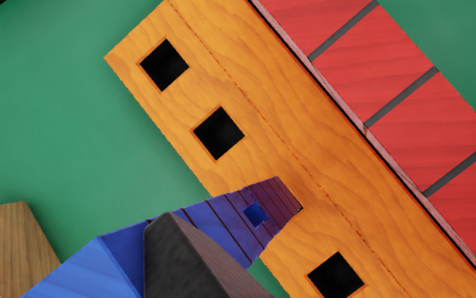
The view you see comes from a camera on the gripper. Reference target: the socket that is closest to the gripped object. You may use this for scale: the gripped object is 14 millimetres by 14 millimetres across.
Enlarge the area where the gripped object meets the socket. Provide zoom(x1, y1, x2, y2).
zoom(210, 140, 330, 260)
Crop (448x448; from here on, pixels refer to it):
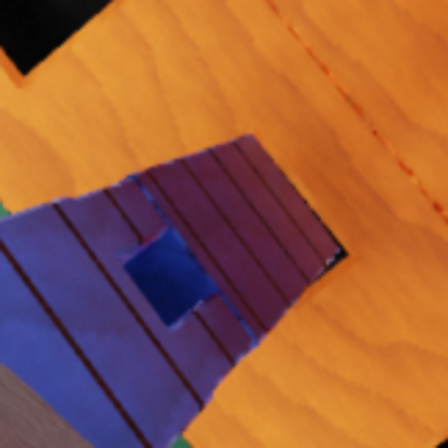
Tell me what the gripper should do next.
Shift the gripped object 0.2 cm left and 0.3 cm down in the image. Then guide it straight in.
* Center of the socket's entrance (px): (243, 242)
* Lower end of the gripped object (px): (238, 234)
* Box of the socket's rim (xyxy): [135, 131, 354, 353]
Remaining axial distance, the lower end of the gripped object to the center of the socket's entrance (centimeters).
Can't tell exactly from nearly end-on: roughly 0.9 to 3.1 cm. A look from the side would settle it.
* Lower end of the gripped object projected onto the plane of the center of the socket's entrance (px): (264, 217)
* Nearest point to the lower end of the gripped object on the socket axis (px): (216, 261)
